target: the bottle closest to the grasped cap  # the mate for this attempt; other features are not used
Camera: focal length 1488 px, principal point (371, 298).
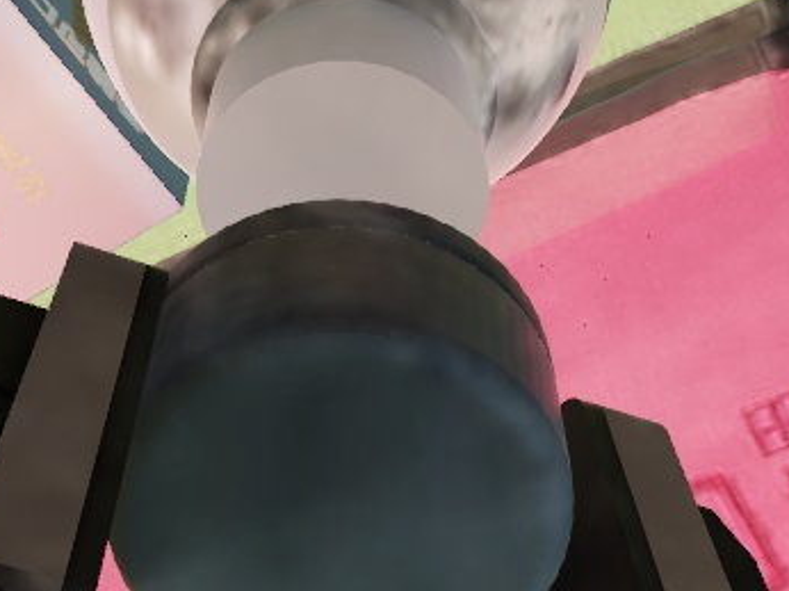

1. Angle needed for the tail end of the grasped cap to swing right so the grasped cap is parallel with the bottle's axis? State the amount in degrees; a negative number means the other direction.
-1
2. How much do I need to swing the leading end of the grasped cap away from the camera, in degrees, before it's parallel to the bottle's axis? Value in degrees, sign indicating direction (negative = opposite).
-4
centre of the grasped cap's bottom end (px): (339, 387)
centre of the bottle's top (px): (342, 196)
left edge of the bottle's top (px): (194, 194)
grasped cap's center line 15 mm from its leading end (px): (340, 509)
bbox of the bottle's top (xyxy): [195, 59, 488, 318]
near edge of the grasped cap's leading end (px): (341, 194)
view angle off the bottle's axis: 29 deg
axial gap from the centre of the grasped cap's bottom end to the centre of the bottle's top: 29.6 mm
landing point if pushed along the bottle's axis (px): (341, 196)
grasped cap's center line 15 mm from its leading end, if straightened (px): (337, 521)
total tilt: 4 deg
